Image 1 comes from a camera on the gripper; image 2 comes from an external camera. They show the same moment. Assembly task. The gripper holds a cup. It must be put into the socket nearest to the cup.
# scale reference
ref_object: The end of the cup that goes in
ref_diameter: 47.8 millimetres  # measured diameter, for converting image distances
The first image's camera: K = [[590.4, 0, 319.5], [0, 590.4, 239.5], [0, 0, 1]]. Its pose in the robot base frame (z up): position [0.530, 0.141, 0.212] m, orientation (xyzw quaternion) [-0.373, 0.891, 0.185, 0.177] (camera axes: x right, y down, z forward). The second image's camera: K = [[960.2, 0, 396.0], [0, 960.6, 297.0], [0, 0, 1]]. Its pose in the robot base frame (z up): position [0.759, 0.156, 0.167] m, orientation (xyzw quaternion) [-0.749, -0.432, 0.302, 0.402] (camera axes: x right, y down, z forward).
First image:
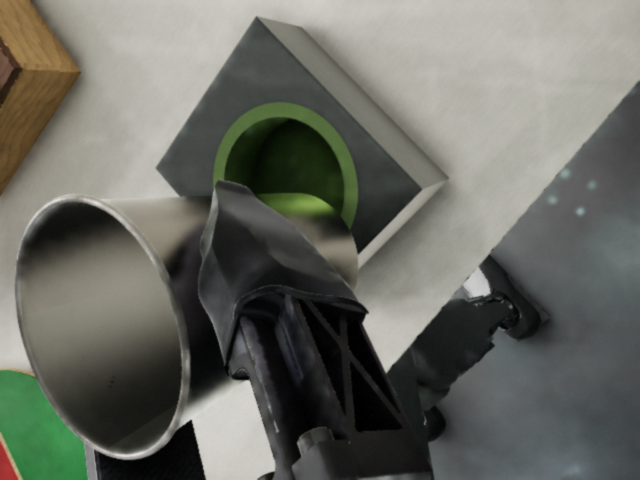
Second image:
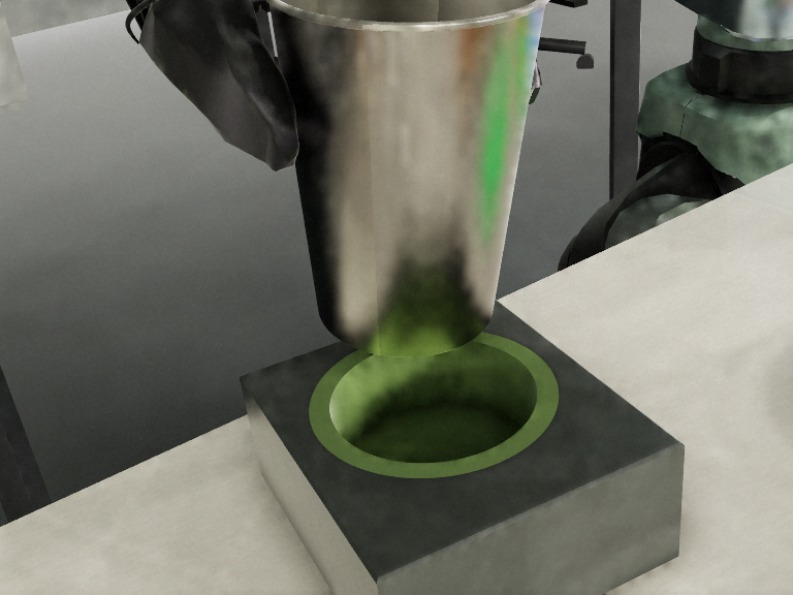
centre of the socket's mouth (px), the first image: x=281, y=188
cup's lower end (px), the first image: x=303, y=258
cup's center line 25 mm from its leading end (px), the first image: x=255, y=274
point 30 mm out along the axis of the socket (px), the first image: x=231, y=199
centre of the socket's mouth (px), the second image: x=432, y=395
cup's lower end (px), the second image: x=405, y=307
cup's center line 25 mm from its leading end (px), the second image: x=405, y=221
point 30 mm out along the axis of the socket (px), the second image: x=420, y=285
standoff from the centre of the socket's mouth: 10 mm
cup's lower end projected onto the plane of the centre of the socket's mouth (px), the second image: x=409, y=340
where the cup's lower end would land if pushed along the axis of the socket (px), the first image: x=316, y=252
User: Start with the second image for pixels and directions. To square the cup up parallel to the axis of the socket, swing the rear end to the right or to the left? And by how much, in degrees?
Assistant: left, 6 degrees
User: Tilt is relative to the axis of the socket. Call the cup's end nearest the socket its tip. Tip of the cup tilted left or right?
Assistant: Left
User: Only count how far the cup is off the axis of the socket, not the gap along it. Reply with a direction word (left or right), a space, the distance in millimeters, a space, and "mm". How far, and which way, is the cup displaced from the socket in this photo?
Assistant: left 4 mm
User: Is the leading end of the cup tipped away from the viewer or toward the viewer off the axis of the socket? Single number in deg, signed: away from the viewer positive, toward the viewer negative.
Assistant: 3
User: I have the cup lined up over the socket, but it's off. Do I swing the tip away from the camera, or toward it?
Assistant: Toward the camera.
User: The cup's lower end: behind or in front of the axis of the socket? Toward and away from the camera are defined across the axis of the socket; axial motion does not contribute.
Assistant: behind
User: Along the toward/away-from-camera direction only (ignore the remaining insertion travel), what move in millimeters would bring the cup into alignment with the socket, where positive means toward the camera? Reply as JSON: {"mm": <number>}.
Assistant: {"mm": 25}
